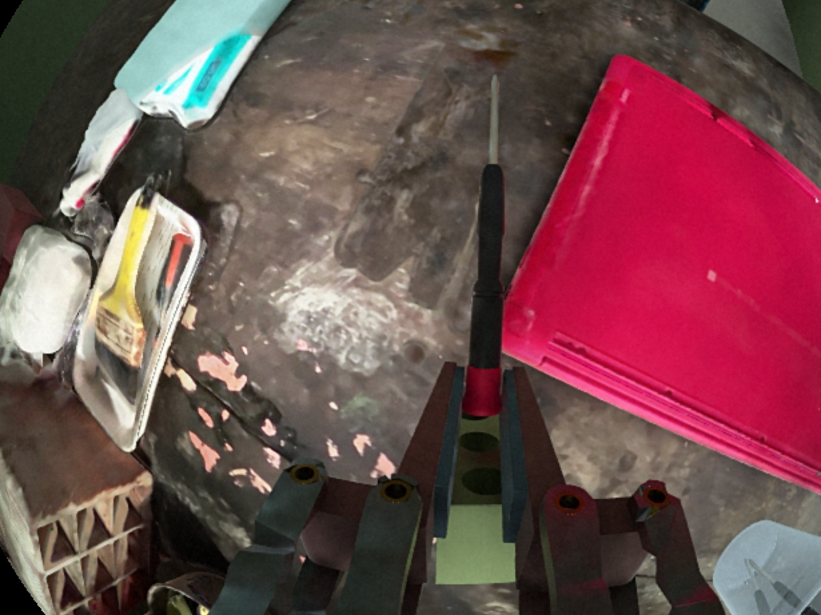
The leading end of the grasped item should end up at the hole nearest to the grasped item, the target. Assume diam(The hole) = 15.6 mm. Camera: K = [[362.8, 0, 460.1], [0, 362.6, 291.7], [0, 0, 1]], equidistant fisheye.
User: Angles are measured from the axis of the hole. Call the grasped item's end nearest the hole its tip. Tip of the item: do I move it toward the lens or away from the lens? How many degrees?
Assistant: Away from the lens, 7°
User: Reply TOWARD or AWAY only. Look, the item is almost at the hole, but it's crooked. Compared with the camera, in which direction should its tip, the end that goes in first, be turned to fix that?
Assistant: AWAY
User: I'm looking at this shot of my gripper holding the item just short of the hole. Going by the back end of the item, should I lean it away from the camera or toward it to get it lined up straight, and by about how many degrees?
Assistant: Toward the camera, 7°
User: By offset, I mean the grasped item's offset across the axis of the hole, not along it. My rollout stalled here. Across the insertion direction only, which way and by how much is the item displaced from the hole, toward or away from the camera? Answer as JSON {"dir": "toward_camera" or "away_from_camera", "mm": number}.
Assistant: {"dir": "toward_camera", "mm": 7.7}
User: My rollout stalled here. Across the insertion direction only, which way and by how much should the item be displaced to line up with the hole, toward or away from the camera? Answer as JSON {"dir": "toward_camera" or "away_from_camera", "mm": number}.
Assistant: {"dir": "away_from_camera", "mm": 7.7}
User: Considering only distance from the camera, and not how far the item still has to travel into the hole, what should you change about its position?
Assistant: Move it farther from the camera
